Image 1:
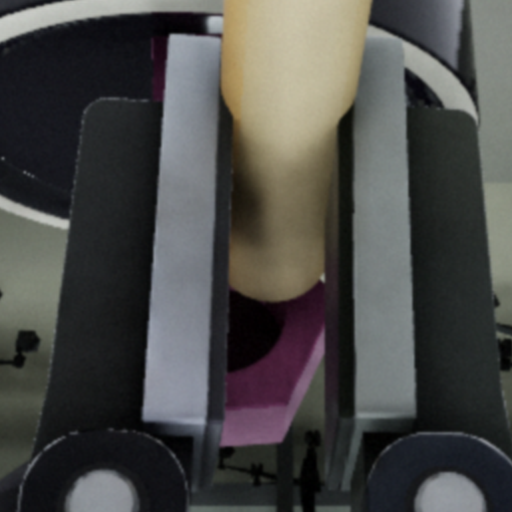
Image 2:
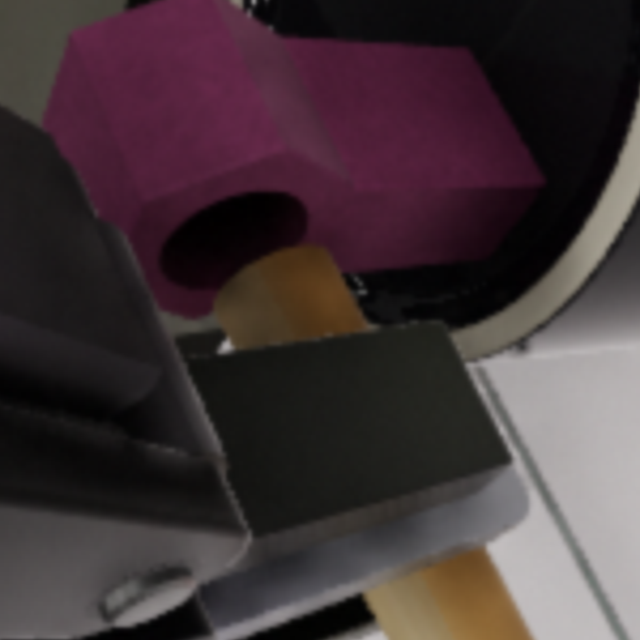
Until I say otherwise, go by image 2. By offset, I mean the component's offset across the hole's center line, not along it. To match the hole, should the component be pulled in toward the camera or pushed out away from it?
Pulled in
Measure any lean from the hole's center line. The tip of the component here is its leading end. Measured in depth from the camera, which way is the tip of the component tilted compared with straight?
Toward the camera
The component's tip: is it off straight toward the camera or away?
Toward, by 4.5°.
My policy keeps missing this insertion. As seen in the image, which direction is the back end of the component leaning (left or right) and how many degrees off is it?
Right, 3.3 degrees
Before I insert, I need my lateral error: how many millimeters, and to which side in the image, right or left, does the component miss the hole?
1.6 mm, right
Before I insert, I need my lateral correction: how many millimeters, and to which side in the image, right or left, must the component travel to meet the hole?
1.6 mm, left
